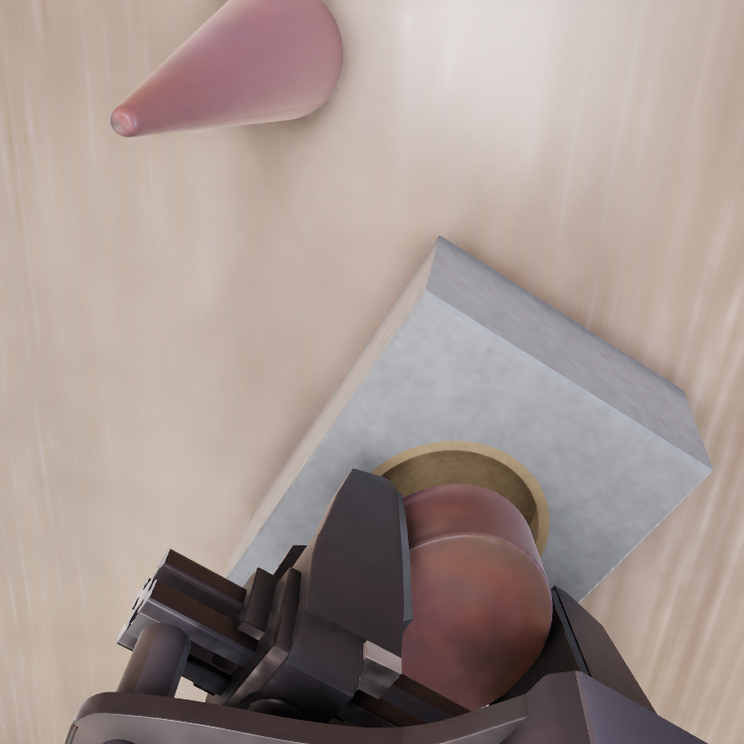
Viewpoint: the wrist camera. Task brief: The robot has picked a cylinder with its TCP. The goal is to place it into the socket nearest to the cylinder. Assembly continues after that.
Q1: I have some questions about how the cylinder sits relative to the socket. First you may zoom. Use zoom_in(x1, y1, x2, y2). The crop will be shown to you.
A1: zoom_in(310, 320, 640, 650)
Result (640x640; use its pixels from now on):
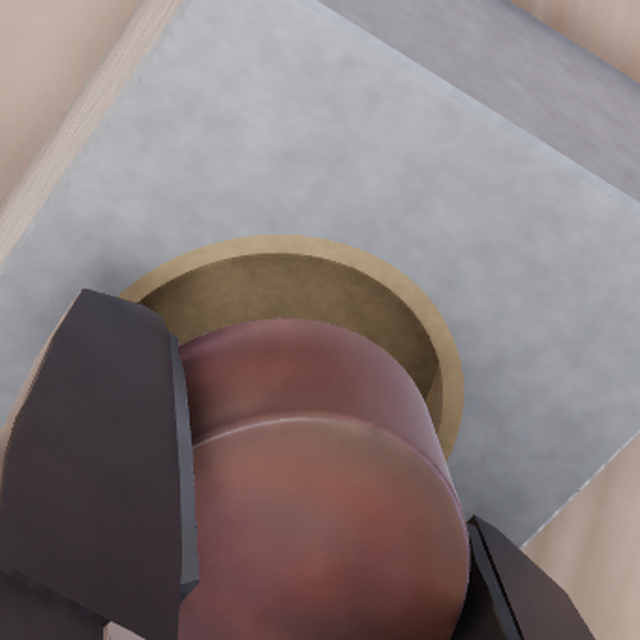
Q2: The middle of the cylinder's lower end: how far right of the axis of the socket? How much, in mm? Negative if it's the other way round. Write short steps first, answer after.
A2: Leading end at (246, 493), socket at (255, 417)
Gap along the axis ≈ 11.6 mm
Pushed straight in, it lands at (255, 420)
Its miss has a component of 0.6 px right
Scale that way ≈ 9.66 px/mm
Offset = 0.6 / 9.66 = 0.1 mm
Final answer: 0.1
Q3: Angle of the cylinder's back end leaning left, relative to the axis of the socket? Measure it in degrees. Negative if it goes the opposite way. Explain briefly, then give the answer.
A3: Leading end at (246, 493)
10 mm back along its center line: (255, 555)
If it were straight, that would be at (238, 563)
The difference has a component of 16.0 px right
At about 10.88 px/mm, that's 16.0 / 10.88 = 1.5 mm
Its back end leans asin(1.5 / 10) = 9° that way, so its leading end points left
Final answer: -9
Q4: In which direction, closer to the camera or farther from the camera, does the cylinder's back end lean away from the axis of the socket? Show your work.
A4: Leading end at (246, 493)
10 mm back along its center line: (255, 555)
If it were straight, that would be at (238, 563)
The difference has a component of 9.1 px closer to the camera
At about 8.31 px/mm, that's 9.1 / 8.31 = 1.1 mm
Its back end leans asin(1.1 / 10) = 6° that way, so its leading end points farther from the camera
Final answer: Closer
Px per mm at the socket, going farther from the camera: 7.8
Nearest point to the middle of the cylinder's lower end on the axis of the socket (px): (246, 490)
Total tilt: 11 deg
